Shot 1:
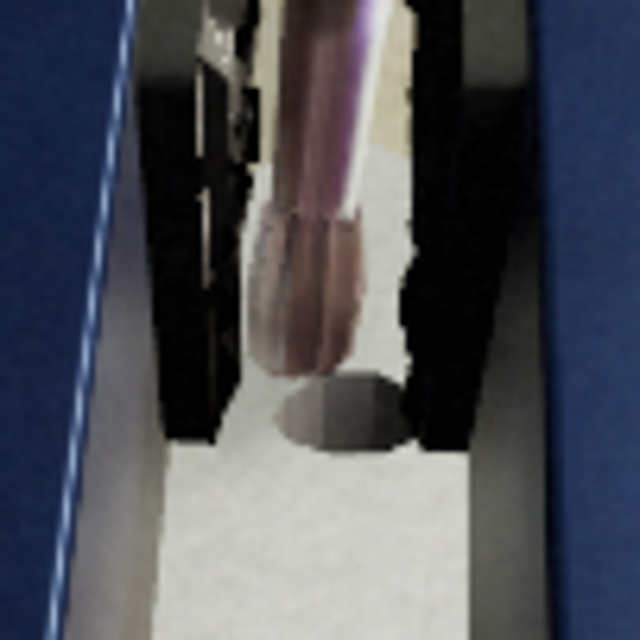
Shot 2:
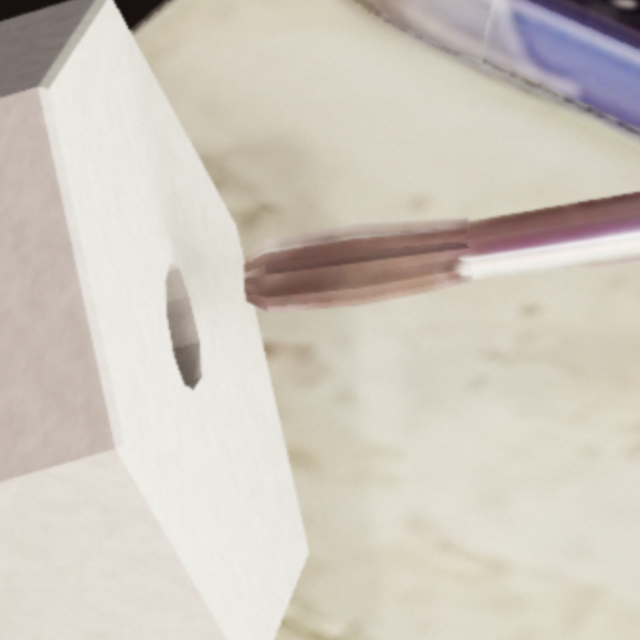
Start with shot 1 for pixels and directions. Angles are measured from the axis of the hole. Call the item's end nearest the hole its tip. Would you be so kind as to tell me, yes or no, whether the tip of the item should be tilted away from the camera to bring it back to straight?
Yes

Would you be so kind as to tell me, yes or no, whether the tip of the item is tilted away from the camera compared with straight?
No

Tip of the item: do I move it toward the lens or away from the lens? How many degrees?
Away from the lens, 10.3°

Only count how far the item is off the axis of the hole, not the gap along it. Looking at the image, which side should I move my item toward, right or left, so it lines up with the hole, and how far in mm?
Right, 4.1 mm
